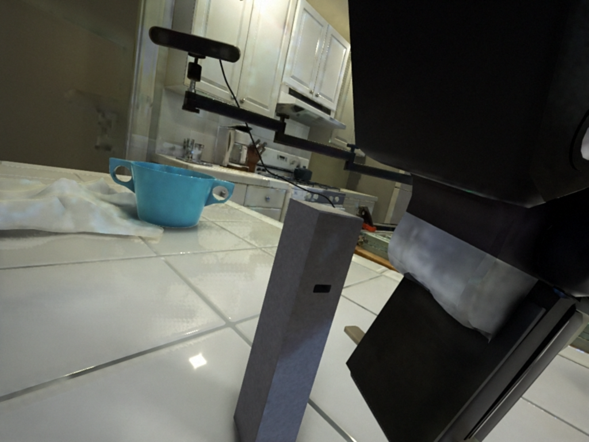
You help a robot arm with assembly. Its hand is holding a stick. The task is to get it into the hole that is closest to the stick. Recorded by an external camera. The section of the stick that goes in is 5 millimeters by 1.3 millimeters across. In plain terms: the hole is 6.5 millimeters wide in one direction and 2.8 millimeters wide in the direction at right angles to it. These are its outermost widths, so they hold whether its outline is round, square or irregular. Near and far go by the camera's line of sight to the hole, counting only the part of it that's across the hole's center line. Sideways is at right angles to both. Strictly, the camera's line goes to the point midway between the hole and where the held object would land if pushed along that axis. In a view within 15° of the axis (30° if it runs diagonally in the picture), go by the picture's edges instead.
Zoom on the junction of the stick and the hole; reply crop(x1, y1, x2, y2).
crop(310, 260, 410, 360)
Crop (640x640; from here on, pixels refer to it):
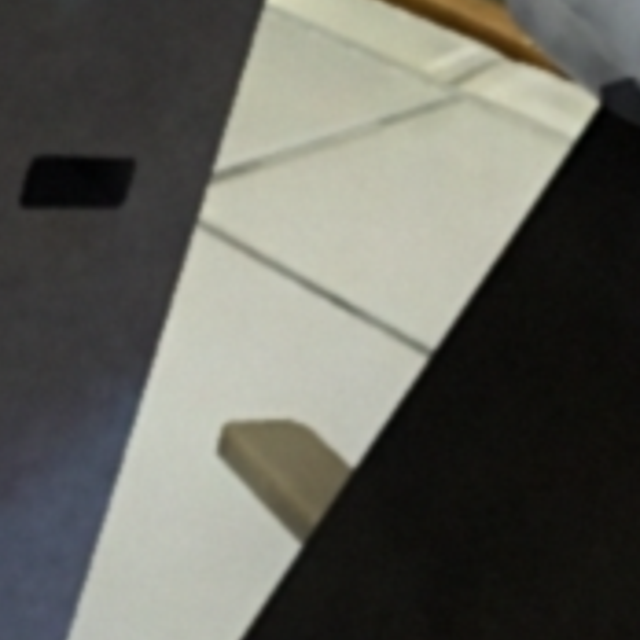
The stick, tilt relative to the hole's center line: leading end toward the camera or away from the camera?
away
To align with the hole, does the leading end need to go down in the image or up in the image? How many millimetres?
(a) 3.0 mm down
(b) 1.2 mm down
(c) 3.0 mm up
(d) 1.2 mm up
c
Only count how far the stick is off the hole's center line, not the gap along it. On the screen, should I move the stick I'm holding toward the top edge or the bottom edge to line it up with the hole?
top
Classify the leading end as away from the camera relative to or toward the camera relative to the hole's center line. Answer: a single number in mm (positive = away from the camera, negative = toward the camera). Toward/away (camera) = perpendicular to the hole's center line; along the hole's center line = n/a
5.0
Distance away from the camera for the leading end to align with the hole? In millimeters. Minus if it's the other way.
-5.0
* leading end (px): (256, 433)
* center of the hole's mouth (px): (78, 182)
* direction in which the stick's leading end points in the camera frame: [-0.39, -0.21, 0.90]
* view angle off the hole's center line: 45.4 deg
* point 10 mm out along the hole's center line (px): (207, 294)
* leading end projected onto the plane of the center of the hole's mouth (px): (93, 279)
